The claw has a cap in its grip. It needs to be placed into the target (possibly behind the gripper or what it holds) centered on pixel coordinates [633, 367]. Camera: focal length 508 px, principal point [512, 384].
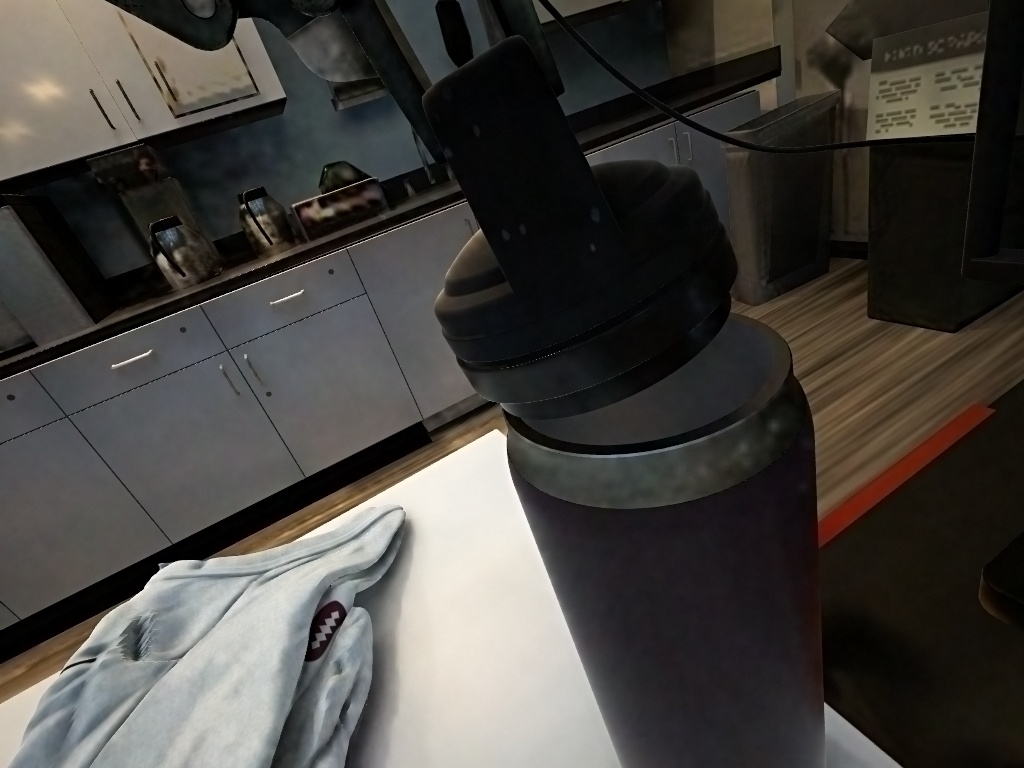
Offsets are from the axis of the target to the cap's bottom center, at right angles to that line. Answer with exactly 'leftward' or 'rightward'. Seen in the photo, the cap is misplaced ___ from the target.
leftward
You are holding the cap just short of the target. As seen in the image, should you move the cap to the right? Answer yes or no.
Yes
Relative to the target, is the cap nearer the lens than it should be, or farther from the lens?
Farther
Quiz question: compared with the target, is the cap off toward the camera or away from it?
Away from it
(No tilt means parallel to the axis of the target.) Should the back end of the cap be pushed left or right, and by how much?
Right, 12°
